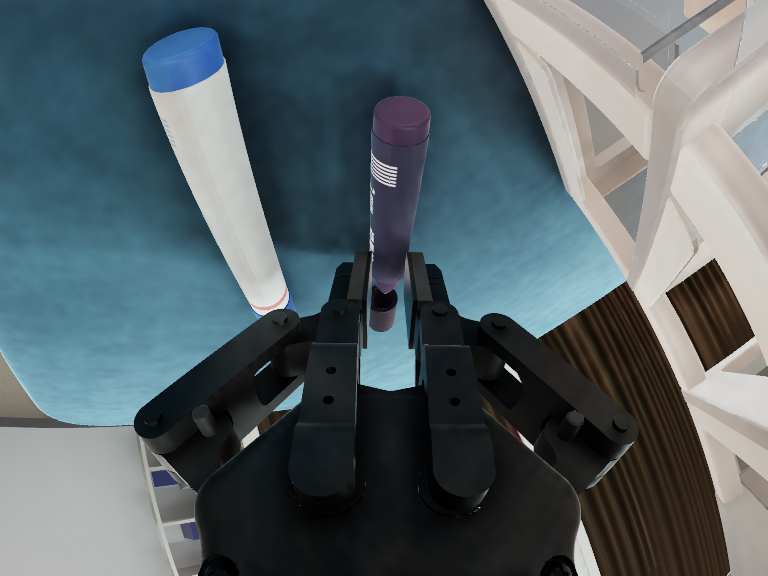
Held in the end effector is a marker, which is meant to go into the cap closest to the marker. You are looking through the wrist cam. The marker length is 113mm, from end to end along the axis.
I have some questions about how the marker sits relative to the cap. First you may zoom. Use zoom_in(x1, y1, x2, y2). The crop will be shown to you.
zoom_in(330, 250, 430, 350)
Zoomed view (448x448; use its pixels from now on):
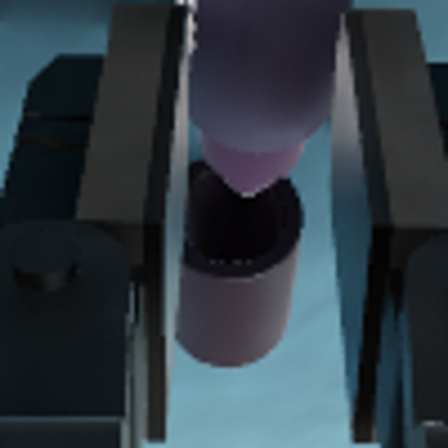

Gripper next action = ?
It's lined up and straight, so guide it straight in.
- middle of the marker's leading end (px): [246, 190]
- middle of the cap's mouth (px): [232, 214]
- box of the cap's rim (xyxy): [180, 168, 283, 261]
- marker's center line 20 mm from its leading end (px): [254, 109]
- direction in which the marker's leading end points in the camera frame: [-0.04, 0.45, 0.89]
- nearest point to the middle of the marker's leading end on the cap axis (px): [233, 186]
